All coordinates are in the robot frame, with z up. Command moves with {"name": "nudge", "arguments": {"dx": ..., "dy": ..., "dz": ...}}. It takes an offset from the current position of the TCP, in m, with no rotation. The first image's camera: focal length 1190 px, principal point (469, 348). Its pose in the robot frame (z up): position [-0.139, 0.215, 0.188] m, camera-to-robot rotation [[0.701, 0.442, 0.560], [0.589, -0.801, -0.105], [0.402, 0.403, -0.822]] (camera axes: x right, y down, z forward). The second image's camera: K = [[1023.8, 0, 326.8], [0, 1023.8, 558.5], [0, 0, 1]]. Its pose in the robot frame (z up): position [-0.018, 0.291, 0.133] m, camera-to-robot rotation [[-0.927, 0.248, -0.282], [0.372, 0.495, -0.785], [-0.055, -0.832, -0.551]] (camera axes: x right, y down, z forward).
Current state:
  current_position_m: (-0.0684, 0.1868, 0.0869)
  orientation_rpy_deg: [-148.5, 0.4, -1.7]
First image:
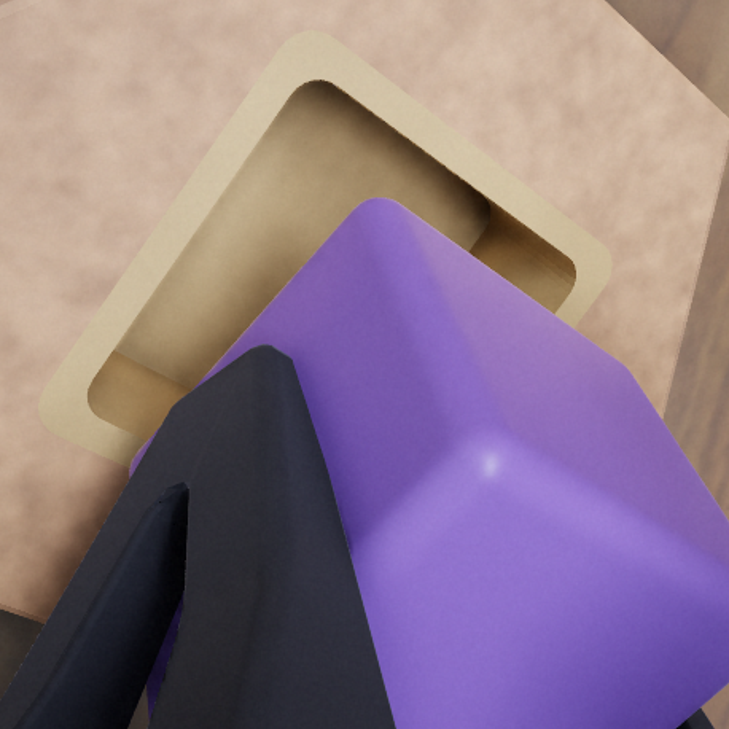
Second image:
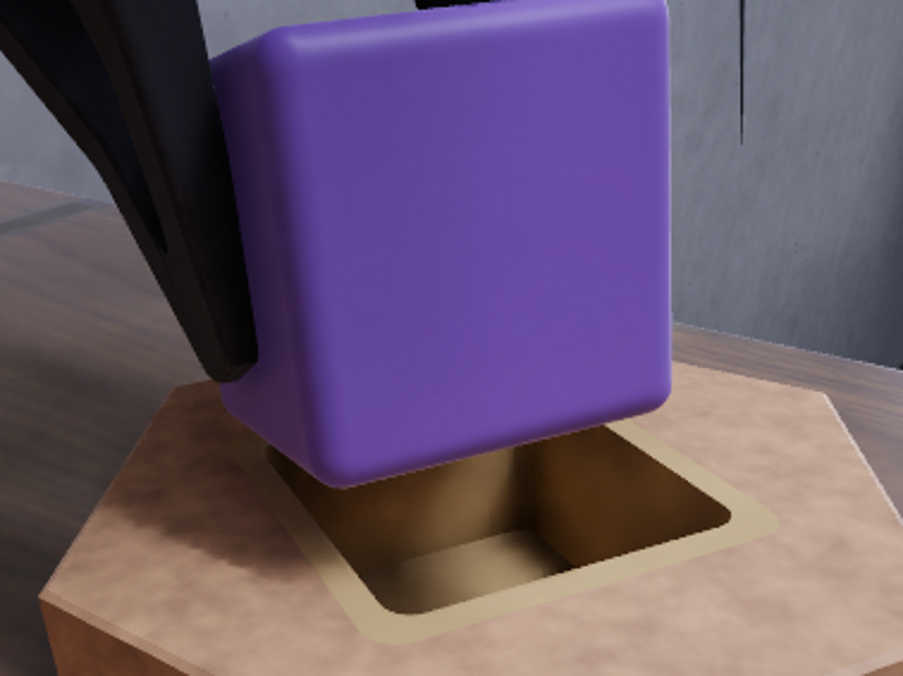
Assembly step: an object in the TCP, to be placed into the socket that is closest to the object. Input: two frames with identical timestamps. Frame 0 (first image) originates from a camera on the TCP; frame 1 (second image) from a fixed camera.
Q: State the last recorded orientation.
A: [-148.5, 0.4, -1.7]
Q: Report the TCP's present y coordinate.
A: 0.1868 m
